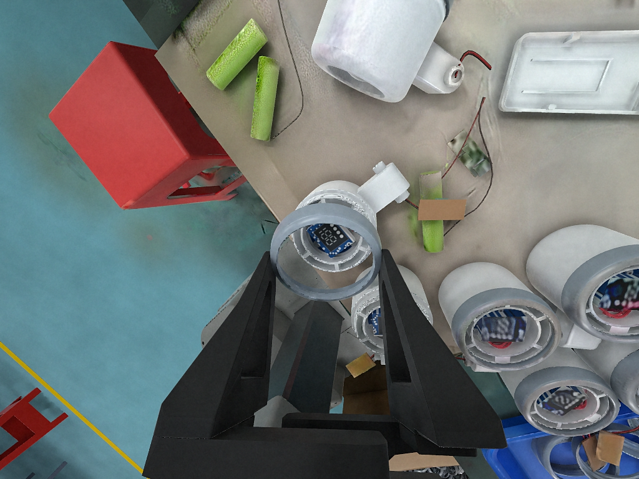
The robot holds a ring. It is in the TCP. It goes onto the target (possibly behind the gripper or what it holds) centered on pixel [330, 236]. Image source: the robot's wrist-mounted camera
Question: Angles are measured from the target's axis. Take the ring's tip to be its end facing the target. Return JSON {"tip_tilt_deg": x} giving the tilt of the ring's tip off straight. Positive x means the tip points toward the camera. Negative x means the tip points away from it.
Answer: {"tip_tilt_deg": 10}
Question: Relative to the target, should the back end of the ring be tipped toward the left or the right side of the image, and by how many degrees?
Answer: Toward the left side, 11 degrees
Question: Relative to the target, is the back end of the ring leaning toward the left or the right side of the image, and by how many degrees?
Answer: Toward the right side, 11 degrees
